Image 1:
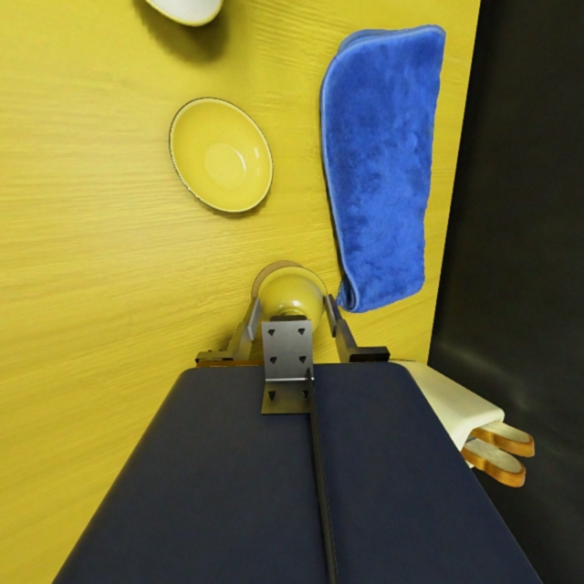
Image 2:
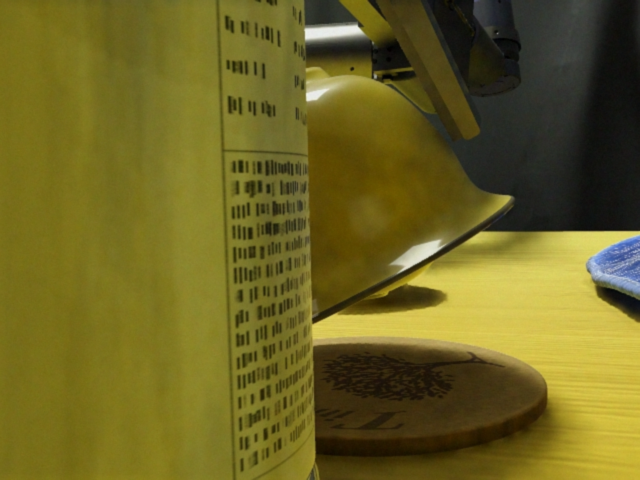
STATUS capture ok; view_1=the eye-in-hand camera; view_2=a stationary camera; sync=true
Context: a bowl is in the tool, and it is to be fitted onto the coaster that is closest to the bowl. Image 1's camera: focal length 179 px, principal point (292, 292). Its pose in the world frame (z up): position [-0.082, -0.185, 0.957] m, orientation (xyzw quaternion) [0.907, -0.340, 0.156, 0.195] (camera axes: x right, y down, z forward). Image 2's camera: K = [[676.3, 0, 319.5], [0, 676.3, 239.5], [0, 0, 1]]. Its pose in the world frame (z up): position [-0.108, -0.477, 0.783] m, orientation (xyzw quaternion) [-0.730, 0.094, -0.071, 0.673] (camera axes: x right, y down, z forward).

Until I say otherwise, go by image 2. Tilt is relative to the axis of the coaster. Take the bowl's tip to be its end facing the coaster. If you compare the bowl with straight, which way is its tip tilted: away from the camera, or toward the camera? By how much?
Toward the camera, 2 degrees
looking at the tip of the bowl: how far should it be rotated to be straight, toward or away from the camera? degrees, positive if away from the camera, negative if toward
+2°
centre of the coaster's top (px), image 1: (285, 294)
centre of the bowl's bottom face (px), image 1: (292, 299)
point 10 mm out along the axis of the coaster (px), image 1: (287, 296)
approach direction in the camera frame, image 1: [-0.42, -0.25, 0.88]
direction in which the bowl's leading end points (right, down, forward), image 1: [0.02, -0.40, 0.92]
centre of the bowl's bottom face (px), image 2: (363, 277)
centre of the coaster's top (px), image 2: (368, 373)
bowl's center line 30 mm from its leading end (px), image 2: (313, 181)
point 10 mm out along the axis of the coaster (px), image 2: (368, 338)
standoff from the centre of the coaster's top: 27.2 mm
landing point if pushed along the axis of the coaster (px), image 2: (365, 373)
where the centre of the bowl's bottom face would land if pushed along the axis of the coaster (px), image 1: (284, 294)
